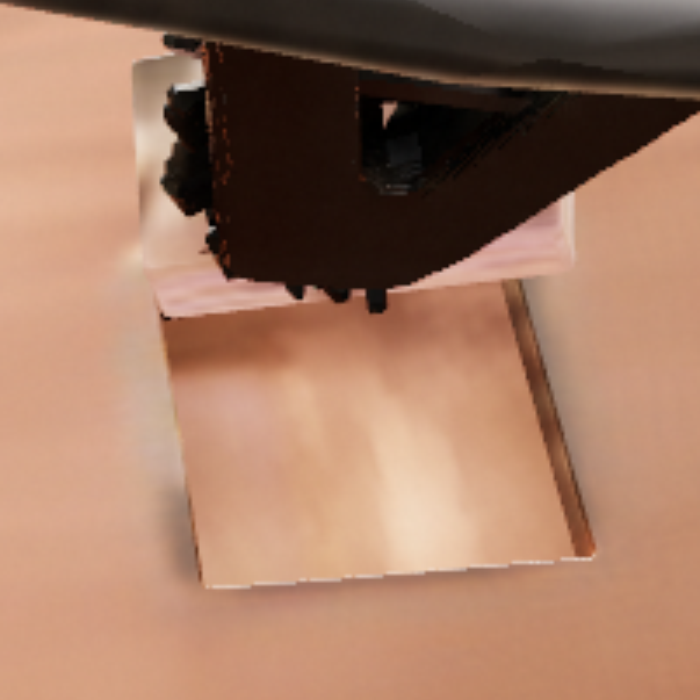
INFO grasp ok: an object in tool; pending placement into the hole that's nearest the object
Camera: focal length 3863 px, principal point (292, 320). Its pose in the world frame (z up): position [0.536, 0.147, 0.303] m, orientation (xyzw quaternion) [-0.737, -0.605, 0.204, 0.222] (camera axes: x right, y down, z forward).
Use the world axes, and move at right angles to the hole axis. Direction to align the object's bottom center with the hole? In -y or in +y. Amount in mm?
-y, 0.7 mm
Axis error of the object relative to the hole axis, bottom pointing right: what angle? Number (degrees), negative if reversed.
12.3
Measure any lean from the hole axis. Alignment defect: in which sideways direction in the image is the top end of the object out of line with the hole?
Left
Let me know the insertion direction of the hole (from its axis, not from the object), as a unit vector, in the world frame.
[0.00, 0.00, -1.00]
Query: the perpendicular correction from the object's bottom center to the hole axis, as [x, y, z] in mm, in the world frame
[-0.3, -0.7, 0.0]
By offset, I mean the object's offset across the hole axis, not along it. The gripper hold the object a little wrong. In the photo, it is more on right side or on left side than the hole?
Right side
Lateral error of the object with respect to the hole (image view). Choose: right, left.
Right
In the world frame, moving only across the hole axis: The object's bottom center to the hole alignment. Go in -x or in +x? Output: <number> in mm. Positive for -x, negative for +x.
0.3
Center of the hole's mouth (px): (357, 397)
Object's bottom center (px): (360, 188)
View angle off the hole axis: 34.0°
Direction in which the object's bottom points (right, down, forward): [0.24, 0.57, 0.78]
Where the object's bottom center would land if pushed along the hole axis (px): (366, 398)
